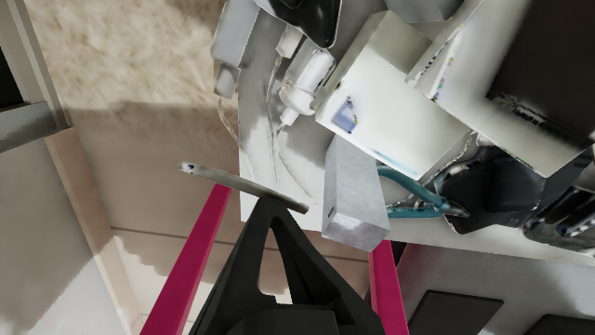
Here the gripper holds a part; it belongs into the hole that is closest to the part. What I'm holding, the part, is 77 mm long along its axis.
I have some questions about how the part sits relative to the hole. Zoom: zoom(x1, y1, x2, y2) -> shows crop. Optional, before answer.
zoom(250, 170, 360, 280)
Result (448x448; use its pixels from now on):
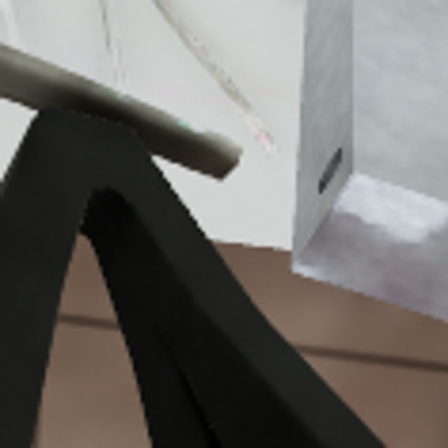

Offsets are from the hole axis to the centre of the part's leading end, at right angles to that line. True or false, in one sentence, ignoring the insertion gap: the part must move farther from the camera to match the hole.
True, it must move farther from the camera.

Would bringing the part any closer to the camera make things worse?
Yes

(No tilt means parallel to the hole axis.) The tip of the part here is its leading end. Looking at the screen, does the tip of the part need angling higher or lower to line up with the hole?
Higher
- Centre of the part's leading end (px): x=238, y=164
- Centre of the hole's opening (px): x=330, y=170
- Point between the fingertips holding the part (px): x=81, y=120
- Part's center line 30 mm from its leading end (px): x=43, y=94
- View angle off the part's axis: 75°
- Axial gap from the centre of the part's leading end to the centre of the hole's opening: 15 mm
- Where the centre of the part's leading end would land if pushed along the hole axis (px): x=333, y=196
